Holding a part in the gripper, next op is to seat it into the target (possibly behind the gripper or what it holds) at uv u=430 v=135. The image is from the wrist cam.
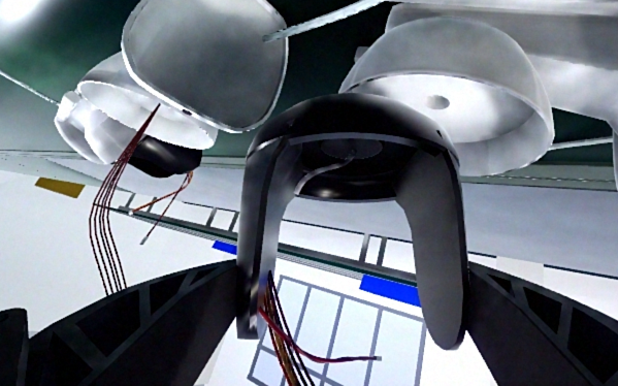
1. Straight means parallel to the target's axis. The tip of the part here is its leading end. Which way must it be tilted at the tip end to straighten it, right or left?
right
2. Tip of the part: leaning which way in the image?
Left
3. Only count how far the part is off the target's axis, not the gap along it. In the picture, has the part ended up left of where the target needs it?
Yes
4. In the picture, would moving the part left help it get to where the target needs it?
No
